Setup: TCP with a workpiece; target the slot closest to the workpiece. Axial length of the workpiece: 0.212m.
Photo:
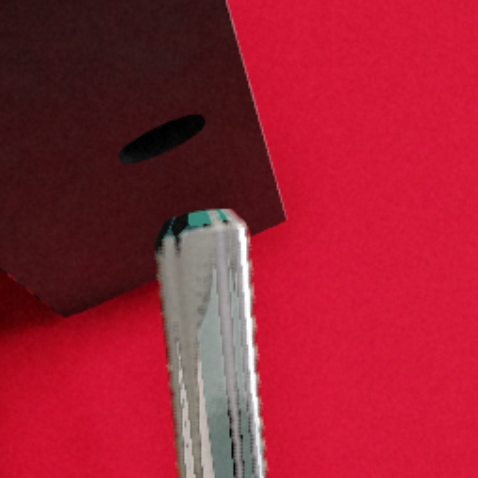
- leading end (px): [199, 217]
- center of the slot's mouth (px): [161, 139]
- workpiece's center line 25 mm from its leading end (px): [216, 441]
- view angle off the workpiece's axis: 67.1 degrees
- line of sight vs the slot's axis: 54.3 degrees
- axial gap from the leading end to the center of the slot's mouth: 15 mm
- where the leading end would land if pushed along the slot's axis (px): [157, 105]
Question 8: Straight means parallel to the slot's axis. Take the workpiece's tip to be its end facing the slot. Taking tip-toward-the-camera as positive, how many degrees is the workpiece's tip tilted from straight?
5.9 degrees
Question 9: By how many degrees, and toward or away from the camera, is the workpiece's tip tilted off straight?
5.9 degrees, toward the camera.
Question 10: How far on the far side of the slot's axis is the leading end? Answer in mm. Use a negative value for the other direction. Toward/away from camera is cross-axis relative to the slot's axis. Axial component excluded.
-6
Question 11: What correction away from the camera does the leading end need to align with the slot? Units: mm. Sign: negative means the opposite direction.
6
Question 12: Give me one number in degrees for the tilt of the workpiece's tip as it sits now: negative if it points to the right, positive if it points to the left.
-15.4°
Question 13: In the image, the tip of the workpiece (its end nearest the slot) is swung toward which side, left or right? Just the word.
right
